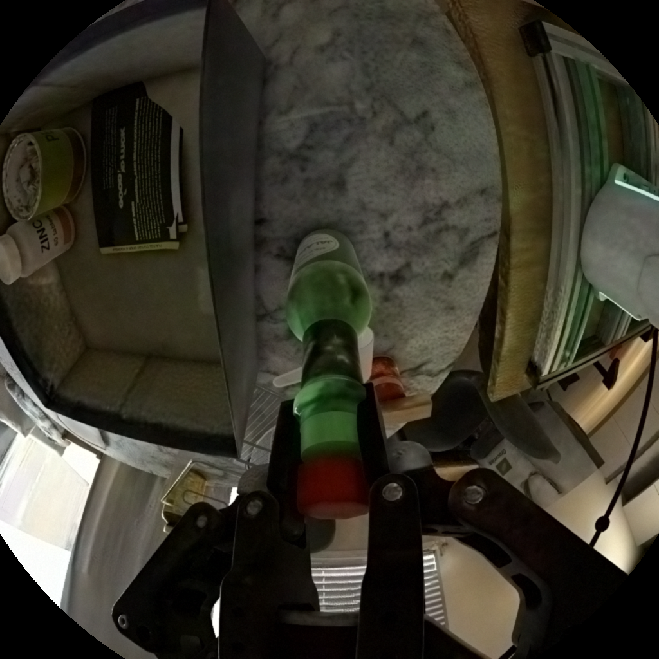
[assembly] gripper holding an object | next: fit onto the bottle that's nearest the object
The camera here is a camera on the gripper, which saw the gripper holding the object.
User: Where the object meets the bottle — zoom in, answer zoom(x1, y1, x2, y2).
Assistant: zoom(260, 410, 390, 540)
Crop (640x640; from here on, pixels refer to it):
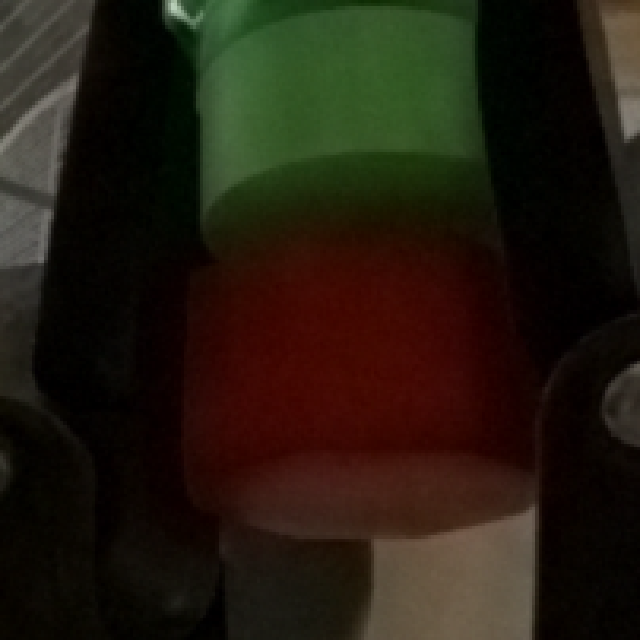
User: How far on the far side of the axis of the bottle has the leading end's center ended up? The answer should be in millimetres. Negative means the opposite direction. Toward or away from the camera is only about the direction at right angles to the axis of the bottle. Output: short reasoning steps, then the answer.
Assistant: Leading end at (367, 311), bottle at (371, 235)
Gap along the axis ≈ 3.2 mm
Pushed straight on, it lands at (365, 268)
Its miss has a component of 33.3 px further from the camera
Scale that way ≈ 6.42 px/mm
Offset = 33.3 / 6.42 = 5.2 mm
Answer: 5.2
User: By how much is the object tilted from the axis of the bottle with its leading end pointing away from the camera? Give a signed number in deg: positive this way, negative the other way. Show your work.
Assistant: If it were straight, the object would be seen about 67° from end-on
It's seen about 66° from end-on
Its rear end leans 67 - 66 = 1° nearer to the camera, so its leading end points further from the camera
Answer: 1
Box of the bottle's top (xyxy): [199, 151, 543, 301]
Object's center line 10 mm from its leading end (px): (371, 449)
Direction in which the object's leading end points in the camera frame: [-0.02, -0.57, 0.82]
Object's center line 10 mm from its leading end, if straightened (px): (374, 450)
